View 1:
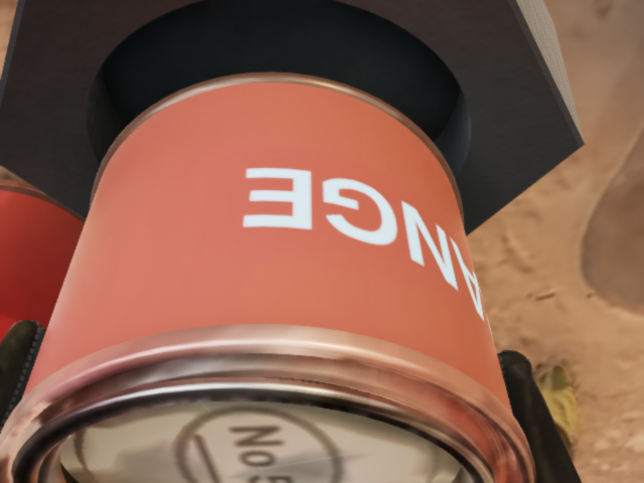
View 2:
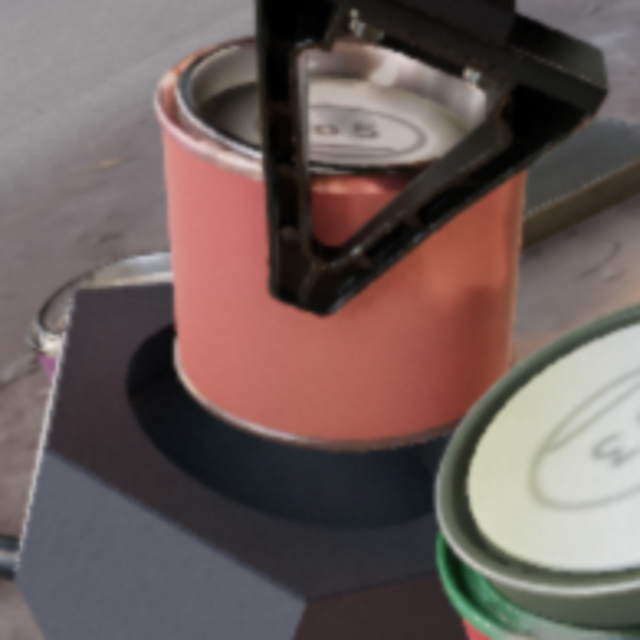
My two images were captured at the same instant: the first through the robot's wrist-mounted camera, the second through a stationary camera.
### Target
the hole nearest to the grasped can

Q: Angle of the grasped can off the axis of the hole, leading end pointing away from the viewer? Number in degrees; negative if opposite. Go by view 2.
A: 3
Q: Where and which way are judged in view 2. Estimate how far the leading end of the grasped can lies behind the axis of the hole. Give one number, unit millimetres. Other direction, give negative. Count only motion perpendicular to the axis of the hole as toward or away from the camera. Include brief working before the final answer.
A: View 2: leading end at (344, 353), hole at (299, 412)
View 1: leading end at (278, 238), hole at (280, 151)
Let g be the gap along the axis, d the offset away from view 2's camera, and s the offset to the right in view 2
s ≈ 5.5 mm
In view 2 it looks 16.9 mm out along the axis: 0.83 g + 0.56 d - 0.01 s = 16.9
In view 1 it looks 0.4 mm across the axis (right is positive): 0.99 d - 0.11 s = 0.4
Solving: g = 19.7 mm, d = 1.0 mm
Final answer: 1.0
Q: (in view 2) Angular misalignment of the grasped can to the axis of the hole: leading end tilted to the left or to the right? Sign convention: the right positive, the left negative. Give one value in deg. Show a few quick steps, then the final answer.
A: Leading end at (344, 353)
50 mm back along its center line: (349, 159)
If it were straight, that would be at (409, 168)
The difference has a component of 60.2 px to the left
At about 4.58 px/mm, that's 60.2 / 4.58 = 13.1 mm
Its back end leans asin(13.1 / 50) = 15° that way, so its leading end points to the right
Final answer: 15
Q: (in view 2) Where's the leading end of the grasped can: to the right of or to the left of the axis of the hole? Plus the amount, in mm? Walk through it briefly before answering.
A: Leading end at (344, 353), hole at (299, 412)
Gap along the axis ≈ 19.7 mm
Pushed straight in, it lands at (321, 417)
Its miss has a component of 22.5 px to the right
Scale that way ≈ 4.08 px/mm
Offset = 22.5 / 4.08 = 5.5 mm
Final answer: 5.5 mm right
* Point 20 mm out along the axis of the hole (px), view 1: (277, 224)
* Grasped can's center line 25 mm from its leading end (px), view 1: (273, 324)
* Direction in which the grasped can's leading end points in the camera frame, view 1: [0.00, -0.66, 0.75]
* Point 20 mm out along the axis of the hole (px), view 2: (322, 346)
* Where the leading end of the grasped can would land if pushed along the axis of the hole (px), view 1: (281, 167)
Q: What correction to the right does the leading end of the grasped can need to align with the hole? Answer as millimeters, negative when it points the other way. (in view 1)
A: -0.4
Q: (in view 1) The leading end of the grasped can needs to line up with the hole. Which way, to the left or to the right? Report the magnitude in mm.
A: 0.4 mm left
